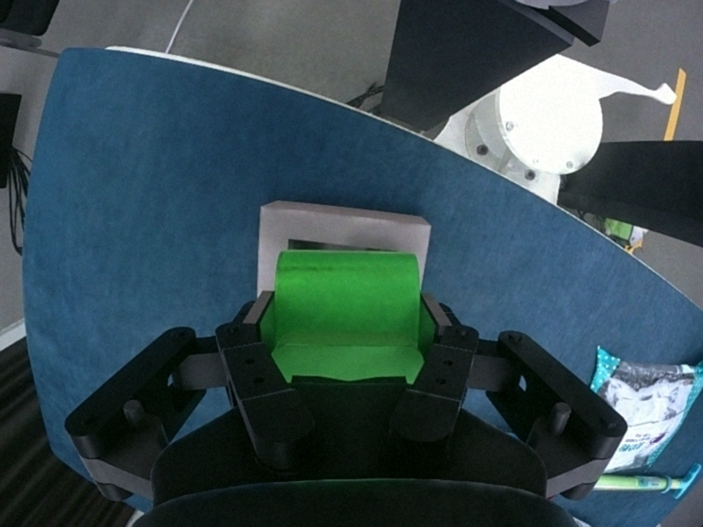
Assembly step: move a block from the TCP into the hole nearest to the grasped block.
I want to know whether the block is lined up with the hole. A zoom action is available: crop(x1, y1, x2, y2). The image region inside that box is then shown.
crop(230, 110, 530, 410)
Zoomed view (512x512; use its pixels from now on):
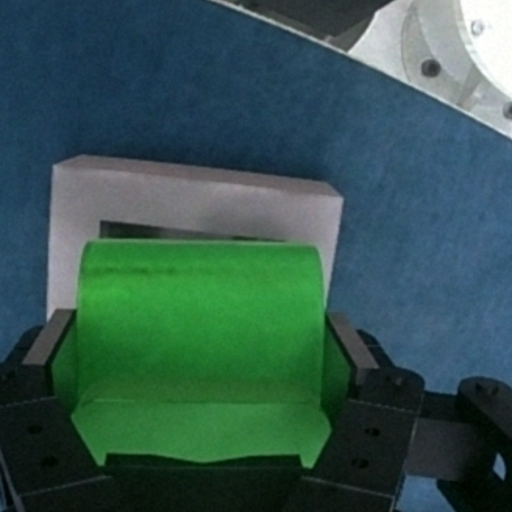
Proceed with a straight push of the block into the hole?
Not yet. Tilt the block's tail end 11° away from the camera, pivoting on its leading end. Turn it 5° clockwise, as seen from its tail end. Move the block 5.9 mm left and 4.5 mm away from the camera. Then slide it straight in.
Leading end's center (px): (198, 341)
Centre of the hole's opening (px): (184, 319)
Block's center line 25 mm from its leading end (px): (199, 361)
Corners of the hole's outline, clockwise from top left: (100, 219), (289, 241), (262, 409), (91, 387)
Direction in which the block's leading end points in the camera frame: [-0.02, -0.08, 1.00]
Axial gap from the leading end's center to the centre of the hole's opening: 26.4 mm
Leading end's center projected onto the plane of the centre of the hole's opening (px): (203, 311)
